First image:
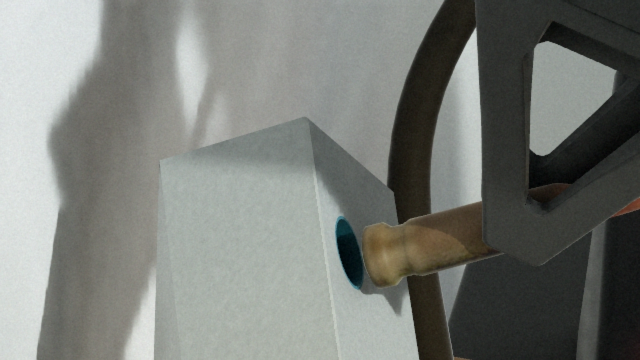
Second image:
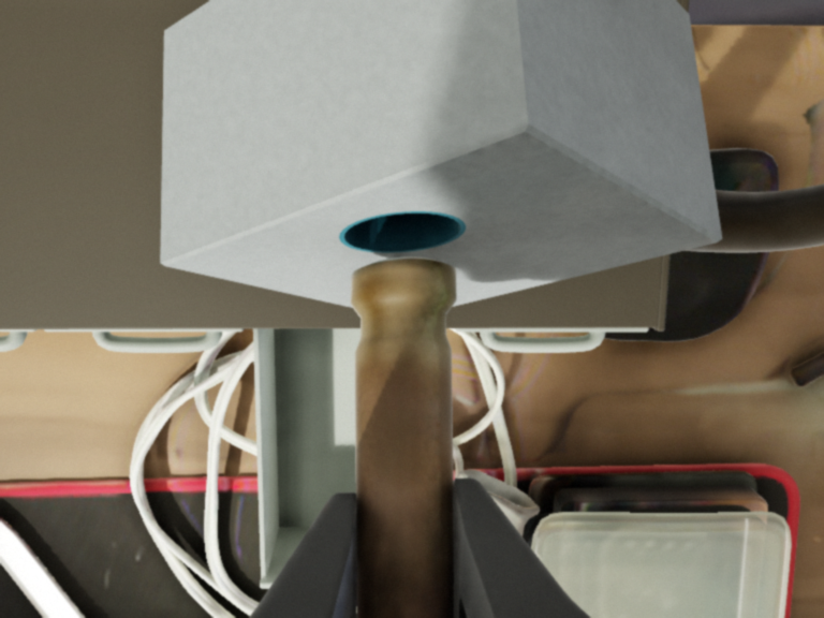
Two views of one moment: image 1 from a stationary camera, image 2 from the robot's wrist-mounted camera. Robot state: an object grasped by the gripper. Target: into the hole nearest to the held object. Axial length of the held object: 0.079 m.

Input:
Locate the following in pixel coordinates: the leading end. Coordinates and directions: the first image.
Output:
[369, 258]
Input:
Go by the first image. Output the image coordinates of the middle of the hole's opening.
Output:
[349, 252]
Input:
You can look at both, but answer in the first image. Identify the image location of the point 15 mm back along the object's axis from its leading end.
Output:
[428, 243]
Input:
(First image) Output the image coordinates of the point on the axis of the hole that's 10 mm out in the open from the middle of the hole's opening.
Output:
[388, 241]
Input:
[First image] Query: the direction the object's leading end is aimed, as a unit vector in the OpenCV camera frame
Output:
[-0.91, 0.25, 0.32]
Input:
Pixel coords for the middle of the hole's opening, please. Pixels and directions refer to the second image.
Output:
[402, 233]
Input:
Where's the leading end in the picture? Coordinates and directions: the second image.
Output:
[403, 266]
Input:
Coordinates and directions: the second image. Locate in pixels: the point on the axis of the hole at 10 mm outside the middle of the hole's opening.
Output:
[406, 304]
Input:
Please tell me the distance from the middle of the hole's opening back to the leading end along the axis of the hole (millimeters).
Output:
3.9
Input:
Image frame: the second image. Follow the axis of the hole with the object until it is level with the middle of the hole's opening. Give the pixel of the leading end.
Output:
[401, 240]
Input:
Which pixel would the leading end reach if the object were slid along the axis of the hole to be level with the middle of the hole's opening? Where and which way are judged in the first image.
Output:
[354, 262]
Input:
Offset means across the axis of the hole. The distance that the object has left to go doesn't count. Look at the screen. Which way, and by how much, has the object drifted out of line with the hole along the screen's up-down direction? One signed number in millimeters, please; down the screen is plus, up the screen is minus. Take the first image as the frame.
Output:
+2.6 mm
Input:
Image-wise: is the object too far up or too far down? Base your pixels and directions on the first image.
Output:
Too far down
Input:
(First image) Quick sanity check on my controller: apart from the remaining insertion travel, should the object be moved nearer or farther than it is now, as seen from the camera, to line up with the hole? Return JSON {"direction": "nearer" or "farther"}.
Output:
{"direction": "nearer"}
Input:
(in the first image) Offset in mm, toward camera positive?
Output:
-1.3 mm
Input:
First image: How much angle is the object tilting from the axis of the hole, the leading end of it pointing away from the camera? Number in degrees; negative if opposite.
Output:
0
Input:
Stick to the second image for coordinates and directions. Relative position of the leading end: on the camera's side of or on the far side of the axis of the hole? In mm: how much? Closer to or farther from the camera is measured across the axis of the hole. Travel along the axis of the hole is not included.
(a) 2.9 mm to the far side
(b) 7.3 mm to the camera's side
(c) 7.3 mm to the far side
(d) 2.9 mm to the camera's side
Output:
a
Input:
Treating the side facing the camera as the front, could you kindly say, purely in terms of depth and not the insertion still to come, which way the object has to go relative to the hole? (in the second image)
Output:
Toward the front
